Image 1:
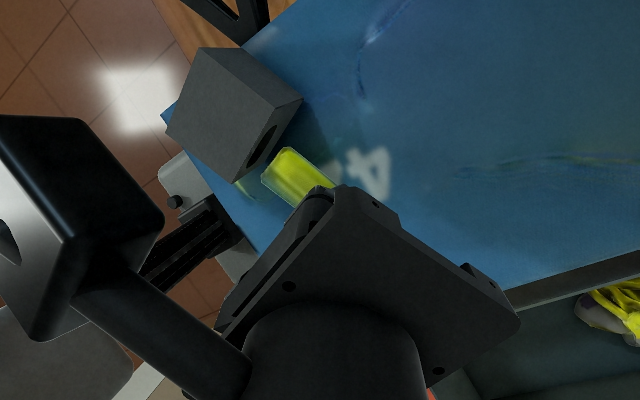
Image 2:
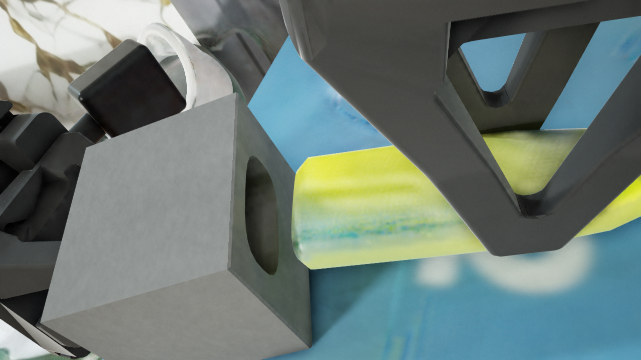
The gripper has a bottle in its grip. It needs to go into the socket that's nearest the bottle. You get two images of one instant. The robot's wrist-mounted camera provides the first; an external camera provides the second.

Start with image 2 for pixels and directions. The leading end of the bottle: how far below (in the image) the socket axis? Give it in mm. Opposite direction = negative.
3
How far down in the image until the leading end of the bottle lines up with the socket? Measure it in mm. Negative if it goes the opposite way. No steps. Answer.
-3
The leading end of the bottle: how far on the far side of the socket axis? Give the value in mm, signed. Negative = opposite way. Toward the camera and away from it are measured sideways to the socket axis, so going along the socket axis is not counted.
-2
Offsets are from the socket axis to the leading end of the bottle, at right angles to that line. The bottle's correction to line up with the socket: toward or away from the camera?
Away
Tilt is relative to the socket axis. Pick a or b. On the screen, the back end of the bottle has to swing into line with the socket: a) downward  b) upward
b
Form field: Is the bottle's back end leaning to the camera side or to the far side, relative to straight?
The back end leans 4° to the far side.
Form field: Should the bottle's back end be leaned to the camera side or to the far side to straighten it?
The back end should be leaned 4° to the camera side.
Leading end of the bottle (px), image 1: (271, 161)
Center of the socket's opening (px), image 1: (261, 147)
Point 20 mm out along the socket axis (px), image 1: (289, 169)
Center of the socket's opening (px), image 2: (262, 213)
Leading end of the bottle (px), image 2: (298, 213)
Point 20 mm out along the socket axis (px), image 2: (341, 189)
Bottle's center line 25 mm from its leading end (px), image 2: (407, 201)
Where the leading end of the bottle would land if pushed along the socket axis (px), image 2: (262, 224)
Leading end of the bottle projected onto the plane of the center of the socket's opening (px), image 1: (258, 151)
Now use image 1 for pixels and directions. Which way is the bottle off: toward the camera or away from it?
Away from the camera, 2 mm.
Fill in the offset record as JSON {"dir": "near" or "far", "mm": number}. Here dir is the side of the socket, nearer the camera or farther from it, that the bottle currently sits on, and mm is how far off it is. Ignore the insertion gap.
{"dir": "far", "mm": 2}
